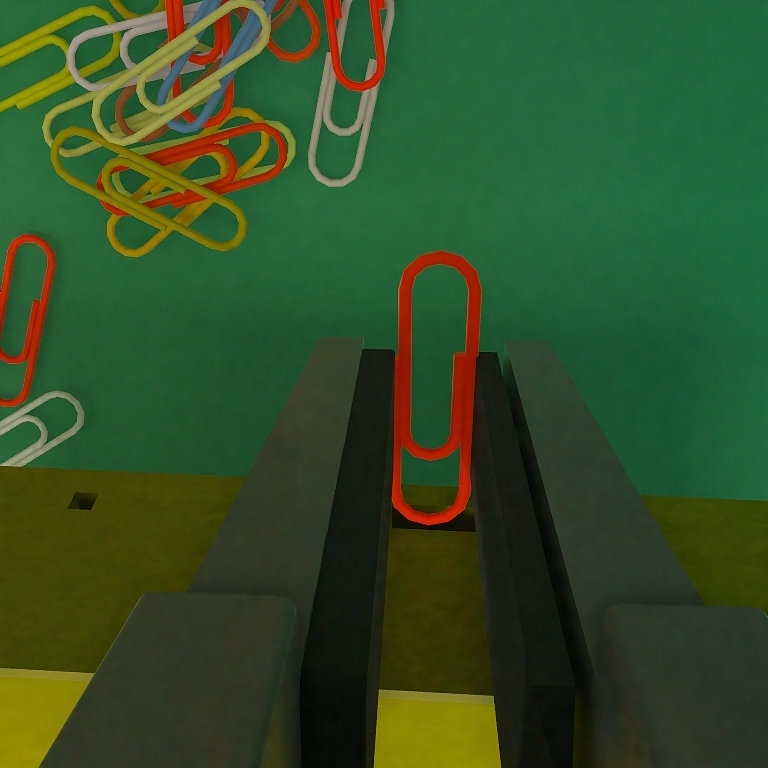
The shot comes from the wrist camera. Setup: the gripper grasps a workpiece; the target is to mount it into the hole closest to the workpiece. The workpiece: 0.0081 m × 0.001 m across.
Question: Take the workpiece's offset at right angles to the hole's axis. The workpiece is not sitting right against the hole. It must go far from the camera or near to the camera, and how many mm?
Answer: Far from the camera, by 4.0 mm.
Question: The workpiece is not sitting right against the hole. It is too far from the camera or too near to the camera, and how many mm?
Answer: Too near to the camera, by 4.0 mm.
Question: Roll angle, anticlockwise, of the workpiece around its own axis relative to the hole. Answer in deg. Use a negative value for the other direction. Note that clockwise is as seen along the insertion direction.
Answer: 0
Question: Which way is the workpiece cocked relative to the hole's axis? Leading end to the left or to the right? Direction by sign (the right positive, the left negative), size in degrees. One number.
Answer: +1
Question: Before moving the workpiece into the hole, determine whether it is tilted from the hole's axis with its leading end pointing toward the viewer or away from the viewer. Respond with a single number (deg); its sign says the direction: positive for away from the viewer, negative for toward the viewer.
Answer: -12
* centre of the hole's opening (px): (438, 517)
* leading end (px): (428, 524)
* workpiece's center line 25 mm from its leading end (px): (435, 280)
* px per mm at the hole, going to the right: 9.6
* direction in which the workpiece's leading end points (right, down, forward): [0.00, 0.92, 0.40]
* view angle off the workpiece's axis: 57 degrees
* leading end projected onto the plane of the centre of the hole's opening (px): (427, 544)
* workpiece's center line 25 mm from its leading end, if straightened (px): (439, 304)
